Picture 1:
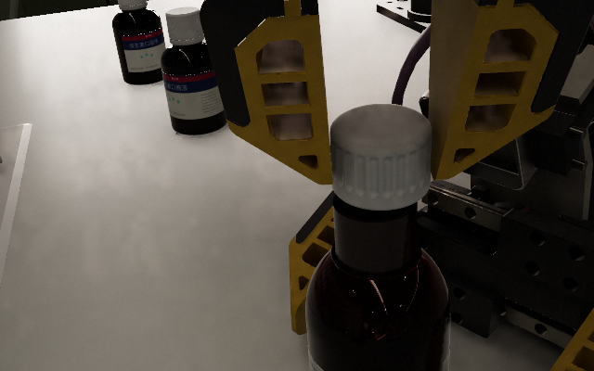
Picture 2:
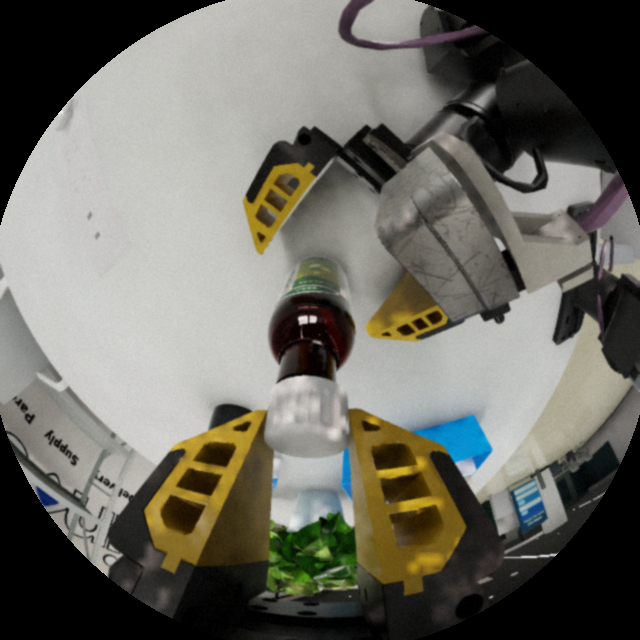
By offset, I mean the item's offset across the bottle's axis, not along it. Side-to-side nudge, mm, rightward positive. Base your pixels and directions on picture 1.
-1.8 mm

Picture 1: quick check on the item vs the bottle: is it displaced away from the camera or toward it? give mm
away from the camera, 2.9 mm

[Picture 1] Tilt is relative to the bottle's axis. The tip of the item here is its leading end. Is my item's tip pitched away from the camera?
Yes.

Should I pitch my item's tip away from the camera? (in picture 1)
No.

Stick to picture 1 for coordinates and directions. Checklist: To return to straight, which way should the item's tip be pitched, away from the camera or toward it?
The tip should be pitched 5° toward the camera.
